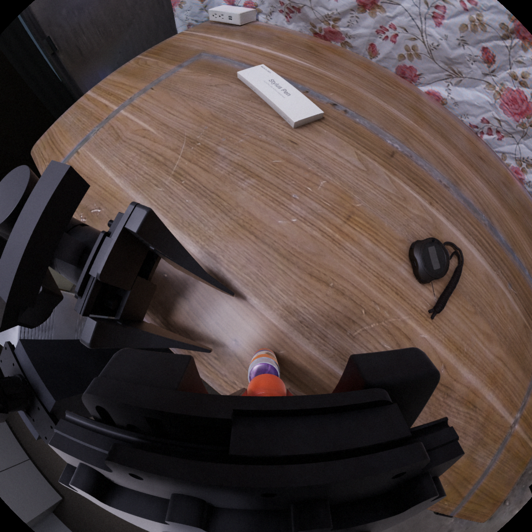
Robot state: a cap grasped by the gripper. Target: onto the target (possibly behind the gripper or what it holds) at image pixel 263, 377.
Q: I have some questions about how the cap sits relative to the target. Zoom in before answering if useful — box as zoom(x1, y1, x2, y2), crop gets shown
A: zoom(220, 330, 320, 430)
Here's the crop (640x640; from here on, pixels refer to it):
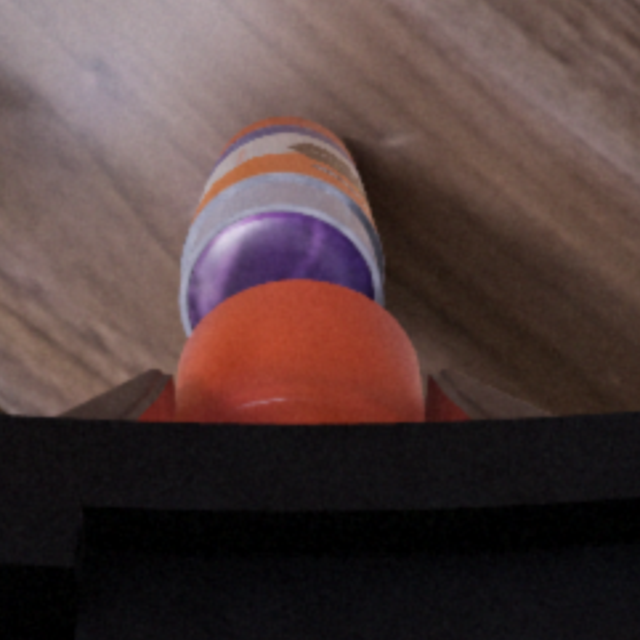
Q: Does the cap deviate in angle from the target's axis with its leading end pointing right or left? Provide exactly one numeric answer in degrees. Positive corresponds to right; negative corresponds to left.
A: 0
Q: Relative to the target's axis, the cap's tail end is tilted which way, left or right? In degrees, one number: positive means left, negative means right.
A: 0
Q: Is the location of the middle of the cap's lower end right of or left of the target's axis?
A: right
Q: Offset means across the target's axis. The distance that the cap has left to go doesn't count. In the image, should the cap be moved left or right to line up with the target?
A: Left
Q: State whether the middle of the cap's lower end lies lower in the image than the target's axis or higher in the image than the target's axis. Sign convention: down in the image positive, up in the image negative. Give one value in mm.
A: 7
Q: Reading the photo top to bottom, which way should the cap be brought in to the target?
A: Toward the top
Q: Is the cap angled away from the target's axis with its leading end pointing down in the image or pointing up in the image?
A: up
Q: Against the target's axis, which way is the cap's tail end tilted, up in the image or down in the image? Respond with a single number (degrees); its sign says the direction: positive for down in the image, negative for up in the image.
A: 13
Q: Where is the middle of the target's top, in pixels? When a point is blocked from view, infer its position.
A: (281, 301)
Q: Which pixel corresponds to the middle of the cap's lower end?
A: (298, 383)
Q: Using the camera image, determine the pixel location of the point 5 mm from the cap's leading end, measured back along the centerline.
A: (298, 405)
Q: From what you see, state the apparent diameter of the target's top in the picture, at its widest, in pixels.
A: 206
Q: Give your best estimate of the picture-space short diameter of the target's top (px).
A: 192
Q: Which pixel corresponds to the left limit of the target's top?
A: (178, 300)
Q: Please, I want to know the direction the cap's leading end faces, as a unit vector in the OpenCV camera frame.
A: [-0.01, 0.00, 1.00]
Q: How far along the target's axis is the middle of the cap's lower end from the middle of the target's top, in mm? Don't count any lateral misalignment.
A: Unclear from nearly end-on: roughly 9 to 29 mm. A look from the side would settle it.
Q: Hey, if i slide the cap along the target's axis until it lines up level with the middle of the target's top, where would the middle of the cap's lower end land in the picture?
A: (298, 354)
